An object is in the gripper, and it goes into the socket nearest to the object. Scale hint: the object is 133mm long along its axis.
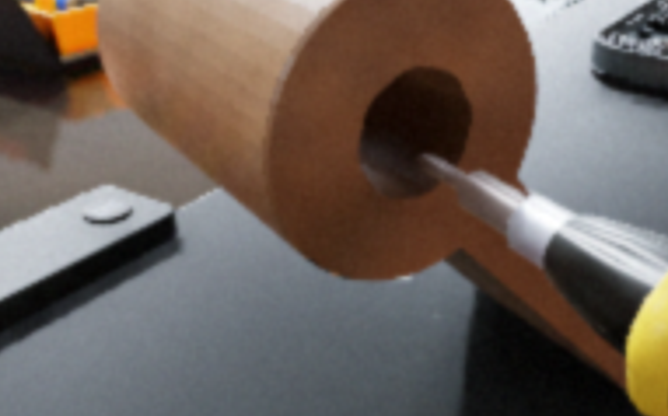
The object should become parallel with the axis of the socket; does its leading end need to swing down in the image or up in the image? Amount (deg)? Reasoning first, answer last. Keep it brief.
Leading end at (417, 155)
20 mm back along its center line: (554, 239)
If it were straight, that would be at (555, 235)
The difference has a component of 4.2 px down in the image
At about 11.84 px/mm, that's 4.2 / 11.84 = 0.4 mm
Its rear end leans asin(0.4 / 20) = 1° that way, so its leading end points up in the image
Final answer: down, 1 deg

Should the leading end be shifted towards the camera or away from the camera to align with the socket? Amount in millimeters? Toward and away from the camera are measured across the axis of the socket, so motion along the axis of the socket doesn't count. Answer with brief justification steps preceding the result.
Leading end at (417, 155), socket at (417, 135)
Gap along the axis ≈ 0.2 mm
Pushed straight in, it lands at (416, 155)
Its miss has a component of 9.1 px away from the camera
Scale that way ≈ 7.49 px/mm
Offset = 9.1 / 7.49 = 1.2 mm
Final answer: towards, 1.2 mm

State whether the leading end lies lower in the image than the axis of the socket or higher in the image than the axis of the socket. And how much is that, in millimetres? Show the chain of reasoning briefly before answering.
Leading end at (417, 155), socket at (417, 135)
Gap along the axis ≈ 0.2 mm
Pushed straight in, it lands at (416, 155)
Its miss has a component of 18.1 px down in the image
Scale that way ≈ 10.05 px/mm
Offset = 18.1 / 10.05 = 1.8 mm
Final answer: lower, 1.8 mm

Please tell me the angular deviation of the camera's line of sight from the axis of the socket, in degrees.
42 deg

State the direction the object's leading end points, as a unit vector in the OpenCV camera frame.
[-0.61, -0.45, 0.65]

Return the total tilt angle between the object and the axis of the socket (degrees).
1 deg

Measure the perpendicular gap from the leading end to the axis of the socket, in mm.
2.2 mm
